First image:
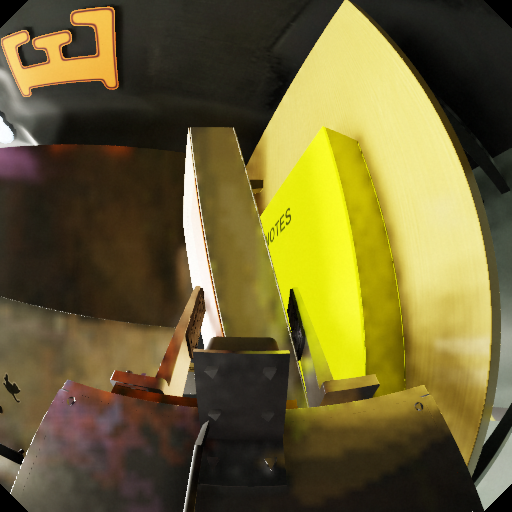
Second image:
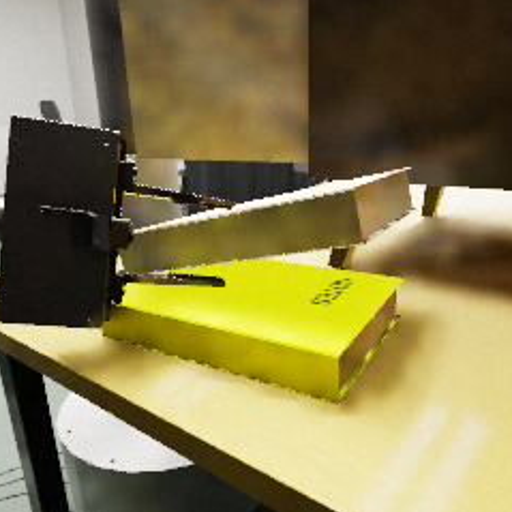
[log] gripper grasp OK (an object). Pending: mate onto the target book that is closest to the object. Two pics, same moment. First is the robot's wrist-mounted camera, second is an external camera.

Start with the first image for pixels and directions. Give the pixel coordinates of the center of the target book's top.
(290, 287)

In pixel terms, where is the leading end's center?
(240, 284)

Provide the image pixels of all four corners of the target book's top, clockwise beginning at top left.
(322, 125), (360, 453), (259, 401), (258, 218)

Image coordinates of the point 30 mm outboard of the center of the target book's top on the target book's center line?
(258, 285)

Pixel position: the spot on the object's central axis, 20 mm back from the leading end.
(220, 287)

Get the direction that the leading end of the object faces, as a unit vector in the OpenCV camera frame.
[0.93, -0.12, 0.34]

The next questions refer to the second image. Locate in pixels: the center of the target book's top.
(252, 287)

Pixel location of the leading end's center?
(273, 242)

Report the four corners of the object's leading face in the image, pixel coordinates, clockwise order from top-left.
(125, 277), (223, 240), (418, 208), (363, 245)

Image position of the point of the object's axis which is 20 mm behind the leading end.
(268, 222)

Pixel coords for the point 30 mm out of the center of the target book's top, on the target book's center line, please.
(251, 257)

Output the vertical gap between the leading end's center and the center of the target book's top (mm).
38.2

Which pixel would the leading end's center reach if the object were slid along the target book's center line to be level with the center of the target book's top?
(273, 279)

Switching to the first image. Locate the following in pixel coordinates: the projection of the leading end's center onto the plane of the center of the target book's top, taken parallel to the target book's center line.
(277, 287)

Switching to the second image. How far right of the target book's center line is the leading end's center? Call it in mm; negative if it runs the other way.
20.7

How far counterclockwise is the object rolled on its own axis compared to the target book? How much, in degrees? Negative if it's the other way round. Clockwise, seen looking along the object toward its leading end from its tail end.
0

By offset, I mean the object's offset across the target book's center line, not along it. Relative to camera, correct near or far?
Near

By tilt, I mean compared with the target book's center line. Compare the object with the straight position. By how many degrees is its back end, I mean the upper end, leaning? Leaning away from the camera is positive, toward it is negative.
+9°

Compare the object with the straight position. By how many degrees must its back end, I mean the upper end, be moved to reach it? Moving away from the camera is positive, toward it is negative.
-9°

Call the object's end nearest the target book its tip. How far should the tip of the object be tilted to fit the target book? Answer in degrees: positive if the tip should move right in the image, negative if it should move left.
-11°

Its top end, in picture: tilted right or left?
left

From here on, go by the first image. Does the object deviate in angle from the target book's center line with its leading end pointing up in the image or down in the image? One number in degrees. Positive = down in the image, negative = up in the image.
-14
